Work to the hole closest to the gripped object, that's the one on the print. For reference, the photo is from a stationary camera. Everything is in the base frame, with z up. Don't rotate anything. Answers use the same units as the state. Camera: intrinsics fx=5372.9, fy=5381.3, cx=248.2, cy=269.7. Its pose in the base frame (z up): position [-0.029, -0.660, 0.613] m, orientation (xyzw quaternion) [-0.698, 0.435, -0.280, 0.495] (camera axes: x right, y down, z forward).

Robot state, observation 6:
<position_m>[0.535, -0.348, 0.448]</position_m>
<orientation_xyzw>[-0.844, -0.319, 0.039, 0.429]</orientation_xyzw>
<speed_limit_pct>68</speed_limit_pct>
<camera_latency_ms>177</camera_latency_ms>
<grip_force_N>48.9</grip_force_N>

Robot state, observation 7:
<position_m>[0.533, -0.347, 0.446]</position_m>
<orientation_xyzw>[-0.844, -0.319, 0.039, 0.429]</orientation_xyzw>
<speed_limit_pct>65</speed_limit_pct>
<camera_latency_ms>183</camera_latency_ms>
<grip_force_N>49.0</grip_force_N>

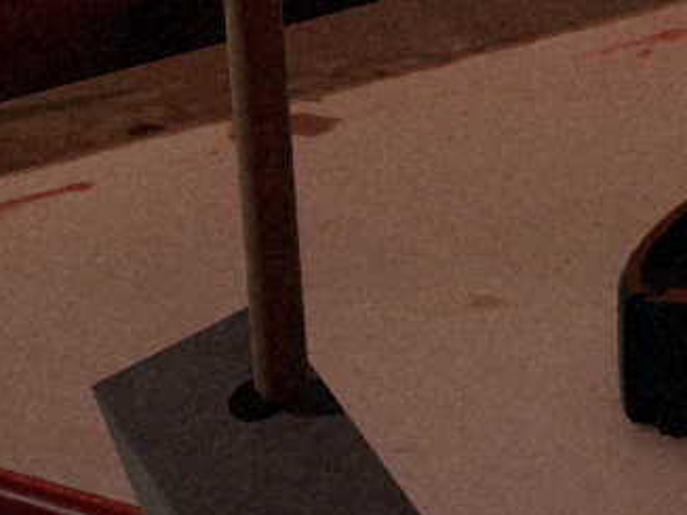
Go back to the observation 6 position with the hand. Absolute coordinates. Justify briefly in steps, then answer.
Now at [0.533, -0.347, 0.446]
Move by [0.002, -0.001, 0.002]
x: 0.533 + 0.002 = 0.535
y: -0.347 - 0.001 = -0.348
z: 0.446 + 0.002 = 0.448
Answer: [0.535, -0.348, 0.448]
